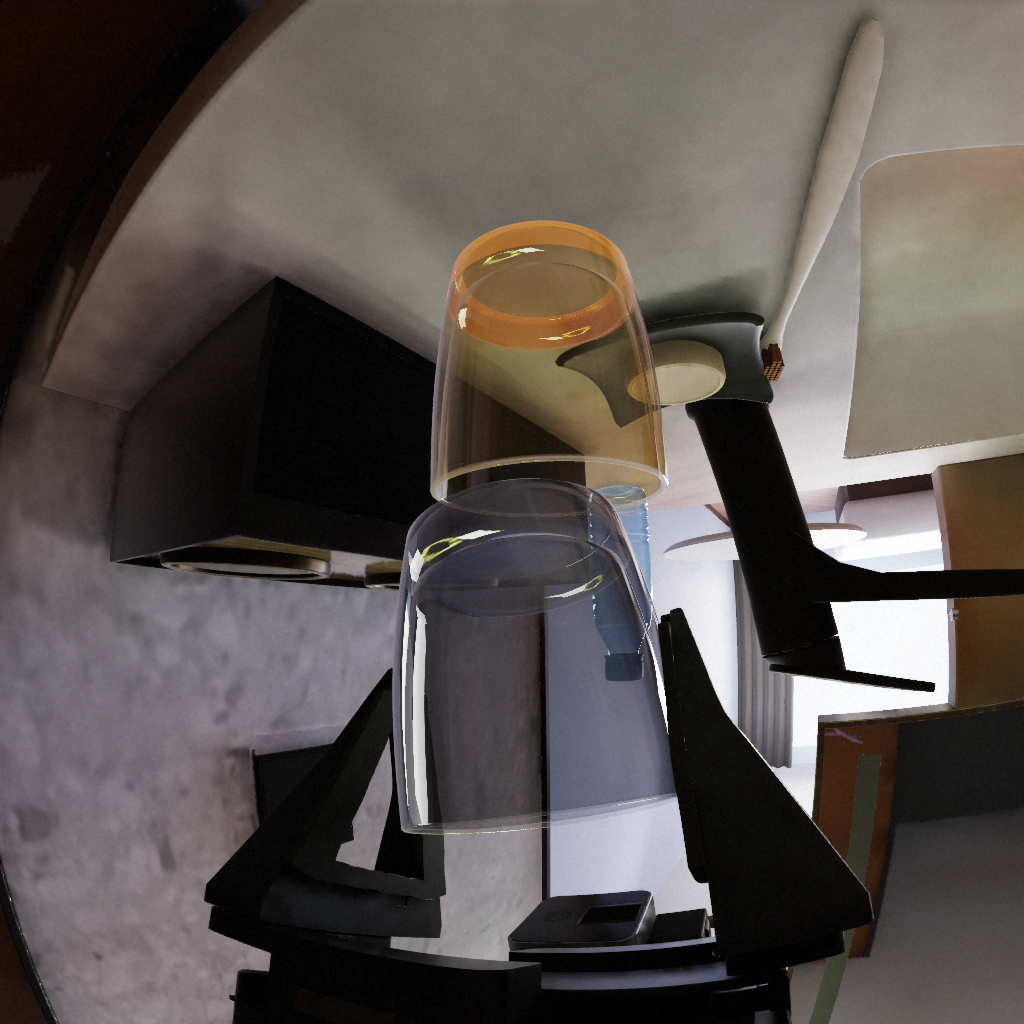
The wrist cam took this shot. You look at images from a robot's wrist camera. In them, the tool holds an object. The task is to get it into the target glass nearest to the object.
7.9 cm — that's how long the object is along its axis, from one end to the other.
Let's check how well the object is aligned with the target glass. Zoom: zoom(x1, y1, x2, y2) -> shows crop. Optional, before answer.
zoom(280, 400, 810, 930)
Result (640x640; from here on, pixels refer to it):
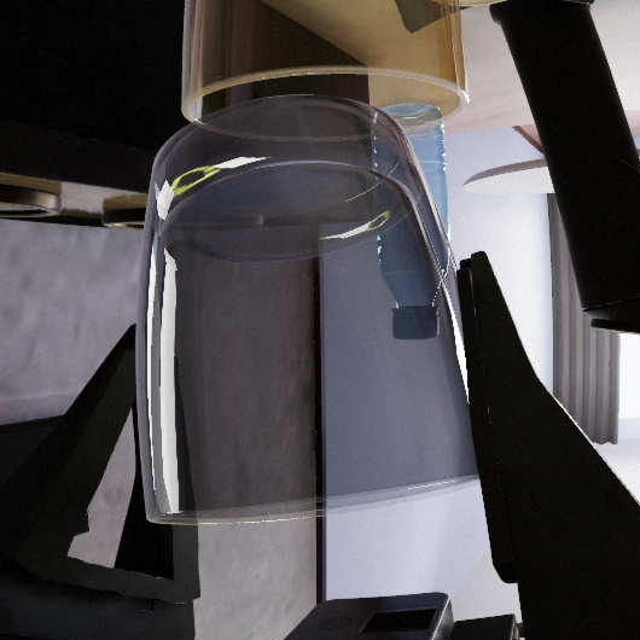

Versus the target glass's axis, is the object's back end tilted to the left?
No

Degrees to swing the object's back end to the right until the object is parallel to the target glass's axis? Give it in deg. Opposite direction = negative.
-6

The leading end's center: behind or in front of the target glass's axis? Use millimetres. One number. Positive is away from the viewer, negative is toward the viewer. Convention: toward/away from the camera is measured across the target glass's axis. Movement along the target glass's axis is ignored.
-3.0

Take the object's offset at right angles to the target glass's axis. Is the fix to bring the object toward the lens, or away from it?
Away from the lens, 3.0 mm.

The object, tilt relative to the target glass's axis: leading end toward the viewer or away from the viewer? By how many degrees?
20 degrees away

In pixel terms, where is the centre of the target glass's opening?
(325, 114)

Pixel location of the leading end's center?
(281, 165)

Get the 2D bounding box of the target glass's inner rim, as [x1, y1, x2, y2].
[189, 74, 461, 140]

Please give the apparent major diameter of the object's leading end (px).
257

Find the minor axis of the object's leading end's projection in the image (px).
126

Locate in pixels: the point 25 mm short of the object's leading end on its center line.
(294, 262)

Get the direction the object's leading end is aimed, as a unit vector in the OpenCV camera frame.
[-0.11, -0.84, 0.52]

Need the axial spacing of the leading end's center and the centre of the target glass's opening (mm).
13.1

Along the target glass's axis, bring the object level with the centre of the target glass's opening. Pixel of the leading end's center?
(280, 112)

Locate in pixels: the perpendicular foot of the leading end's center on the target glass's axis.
(327, 166)

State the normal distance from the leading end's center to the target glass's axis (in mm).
11.5
